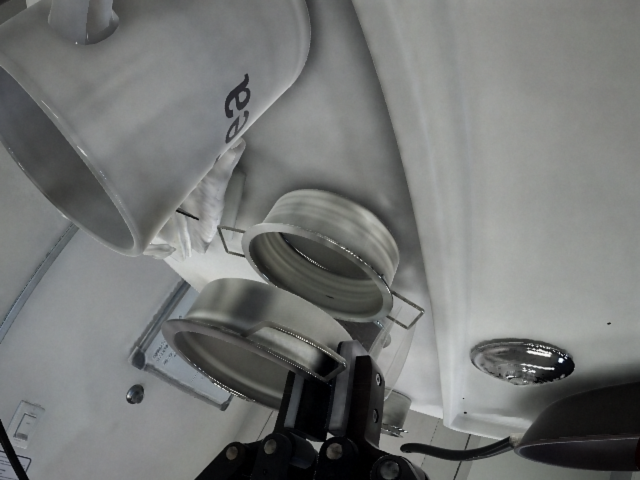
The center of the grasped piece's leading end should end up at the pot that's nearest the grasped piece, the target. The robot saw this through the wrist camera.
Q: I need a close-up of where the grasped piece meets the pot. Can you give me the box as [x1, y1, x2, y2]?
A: [120, 50, 440, 370]
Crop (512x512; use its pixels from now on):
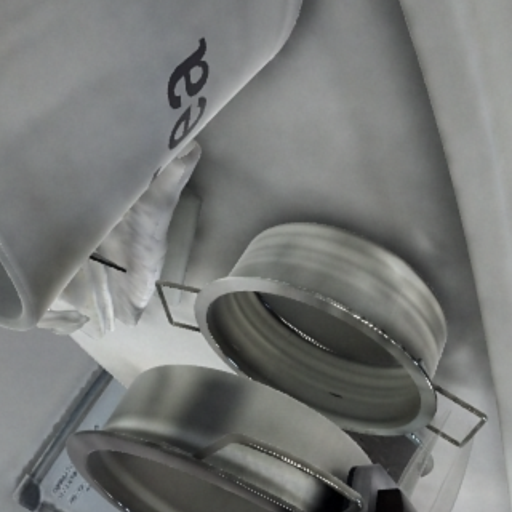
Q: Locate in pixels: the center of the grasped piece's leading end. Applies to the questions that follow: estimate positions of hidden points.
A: (251, 448)
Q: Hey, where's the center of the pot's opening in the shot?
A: (308, 370)
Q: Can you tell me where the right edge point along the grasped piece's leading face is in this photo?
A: (370, 500)
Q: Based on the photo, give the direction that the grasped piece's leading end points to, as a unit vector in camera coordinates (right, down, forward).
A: [0.32, -0.69, 0.65]
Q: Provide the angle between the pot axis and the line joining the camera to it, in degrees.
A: 66°
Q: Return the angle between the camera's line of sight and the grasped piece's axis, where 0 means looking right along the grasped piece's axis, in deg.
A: 67°
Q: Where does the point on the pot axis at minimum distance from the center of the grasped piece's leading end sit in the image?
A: (260, 464)
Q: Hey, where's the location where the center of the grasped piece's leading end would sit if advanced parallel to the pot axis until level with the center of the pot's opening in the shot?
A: (304, 348)
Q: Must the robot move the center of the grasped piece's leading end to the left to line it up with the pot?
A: No
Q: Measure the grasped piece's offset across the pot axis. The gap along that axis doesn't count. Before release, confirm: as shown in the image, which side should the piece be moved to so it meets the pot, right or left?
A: Right
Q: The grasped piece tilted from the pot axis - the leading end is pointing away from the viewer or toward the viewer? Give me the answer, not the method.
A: Away
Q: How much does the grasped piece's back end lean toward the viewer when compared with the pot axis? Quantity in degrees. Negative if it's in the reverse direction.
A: 10
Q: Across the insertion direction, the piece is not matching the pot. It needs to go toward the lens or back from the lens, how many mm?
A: Back from the lens, 14.9 mm.
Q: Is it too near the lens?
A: Yes
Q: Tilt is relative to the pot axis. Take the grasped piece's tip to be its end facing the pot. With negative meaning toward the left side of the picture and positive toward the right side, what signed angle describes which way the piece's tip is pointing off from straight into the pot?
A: -3°
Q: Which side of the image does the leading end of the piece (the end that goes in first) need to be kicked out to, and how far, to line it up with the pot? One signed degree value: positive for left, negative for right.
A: -3°
